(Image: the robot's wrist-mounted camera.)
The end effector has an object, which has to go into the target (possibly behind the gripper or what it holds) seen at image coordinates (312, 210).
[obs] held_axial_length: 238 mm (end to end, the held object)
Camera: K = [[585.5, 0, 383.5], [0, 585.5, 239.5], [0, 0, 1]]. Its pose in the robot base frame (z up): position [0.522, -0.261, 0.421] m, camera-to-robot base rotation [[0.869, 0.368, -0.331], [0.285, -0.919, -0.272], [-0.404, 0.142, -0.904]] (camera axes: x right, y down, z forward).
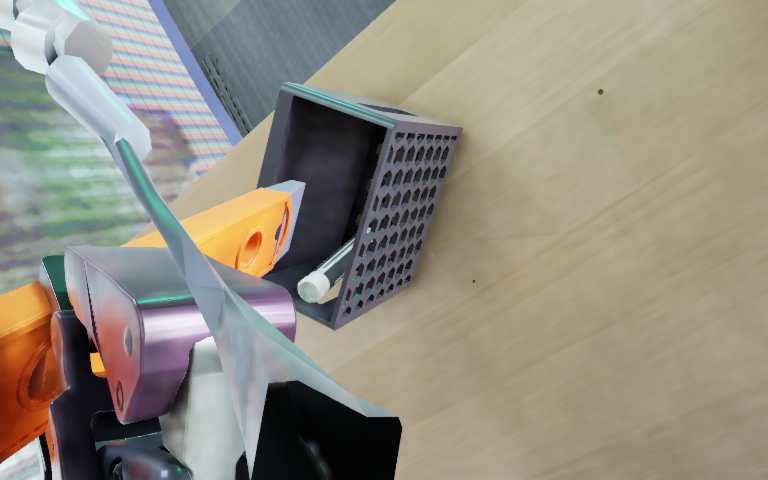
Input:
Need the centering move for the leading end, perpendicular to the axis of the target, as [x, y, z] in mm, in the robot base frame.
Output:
[-2.6, -1.1, 0.0]

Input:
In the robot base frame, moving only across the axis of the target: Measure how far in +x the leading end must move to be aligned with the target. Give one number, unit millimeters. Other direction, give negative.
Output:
-2.6

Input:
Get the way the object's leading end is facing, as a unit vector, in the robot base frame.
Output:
[-0.20, 0.06, -0.98]

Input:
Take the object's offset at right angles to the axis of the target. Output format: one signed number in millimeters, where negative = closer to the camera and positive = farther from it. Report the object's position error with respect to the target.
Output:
-2.8

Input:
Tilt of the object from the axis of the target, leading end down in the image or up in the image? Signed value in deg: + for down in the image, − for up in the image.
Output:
-9

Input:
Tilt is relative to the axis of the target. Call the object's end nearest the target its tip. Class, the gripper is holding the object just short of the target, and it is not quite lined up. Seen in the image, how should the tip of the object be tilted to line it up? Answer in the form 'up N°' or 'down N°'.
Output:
down 9°

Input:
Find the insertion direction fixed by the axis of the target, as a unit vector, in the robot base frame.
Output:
[0.00, 0.00, -1.00]

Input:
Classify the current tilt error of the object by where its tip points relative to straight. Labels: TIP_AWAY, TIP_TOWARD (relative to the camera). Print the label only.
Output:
TIP_AWAY

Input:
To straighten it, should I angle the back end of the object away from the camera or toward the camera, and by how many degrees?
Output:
Away from the camera, 8 degrees

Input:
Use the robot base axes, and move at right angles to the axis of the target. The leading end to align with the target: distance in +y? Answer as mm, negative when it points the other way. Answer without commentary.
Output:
-1.1
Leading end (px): (290, 215)
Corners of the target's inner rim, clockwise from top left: (293, 94), (388, 127), (330, 322), (247, 281)
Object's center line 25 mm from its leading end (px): (271, 226)
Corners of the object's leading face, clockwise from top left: (291, 177), (306, 183), (288, 251), (274, 246)
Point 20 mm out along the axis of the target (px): (294, 214)
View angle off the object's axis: 27°
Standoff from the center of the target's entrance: 29.3 mm
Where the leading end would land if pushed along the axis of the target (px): (316, 210)
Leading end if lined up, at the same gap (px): (285, 215)
